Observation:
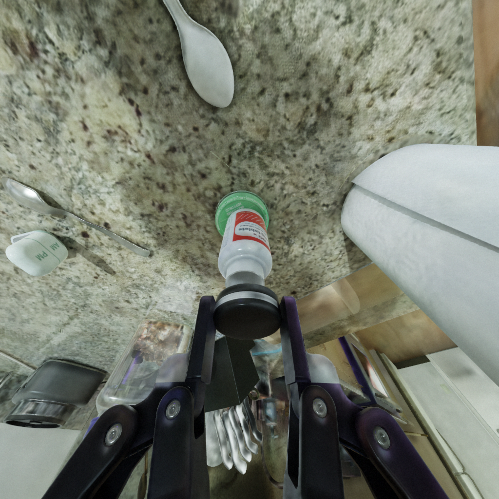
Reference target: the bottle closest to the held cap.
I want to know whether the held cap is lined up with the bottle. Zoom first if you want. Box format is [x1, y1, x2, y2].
[170, 220, 300, 350]
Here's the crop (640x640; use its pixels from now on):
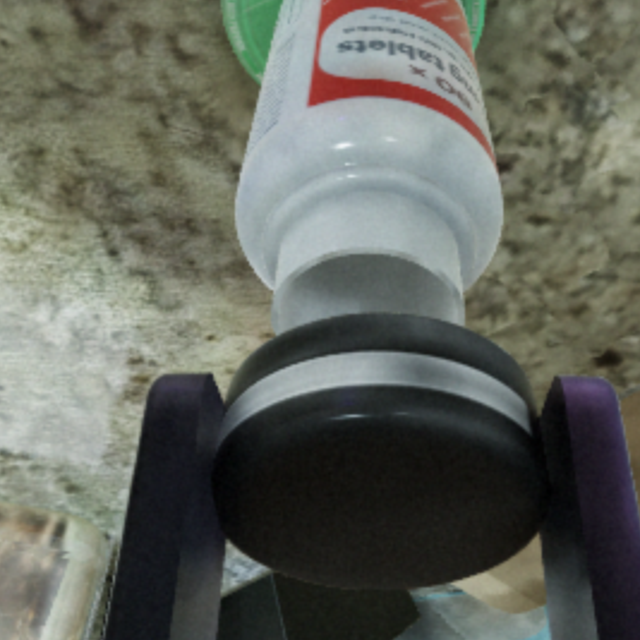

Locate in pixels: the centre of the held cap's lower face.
[380, 410]

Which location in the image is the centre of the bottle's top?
[368, 319]

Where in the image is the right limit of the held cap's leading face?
[533, 412]

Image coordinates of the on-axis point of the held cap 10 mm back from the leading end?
[380, 483]

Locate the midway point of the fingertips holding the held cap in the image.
[381, 399]

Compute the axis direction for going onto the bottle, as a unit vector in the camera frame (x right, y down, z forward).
[-0.02, -0.58, 0.82]

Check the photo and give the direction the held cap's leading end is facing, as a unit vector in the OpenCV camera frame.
[0.00, -0.61, 0.79]

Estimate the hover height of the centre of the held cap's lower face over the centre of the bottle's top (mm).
25

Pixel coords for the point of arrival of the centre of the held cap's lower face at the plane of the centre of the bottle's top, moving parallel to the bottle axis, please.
[380, 276]

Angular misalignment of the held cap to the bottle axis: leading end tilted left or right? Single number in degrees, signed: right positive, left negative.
1.0

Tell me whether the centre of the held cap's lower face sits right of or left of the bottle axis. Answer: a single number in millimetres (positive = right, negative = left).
2

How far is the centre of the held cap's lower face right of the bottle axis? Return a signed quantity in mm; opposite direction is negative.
2

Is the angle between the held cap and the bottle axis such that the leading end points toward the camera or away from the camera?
toward

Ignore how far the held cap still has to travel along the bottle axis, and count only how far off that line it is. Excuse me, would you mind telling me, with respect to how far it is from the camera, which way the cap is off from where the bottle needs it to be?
Too near the camera

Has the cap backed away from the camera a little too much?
No
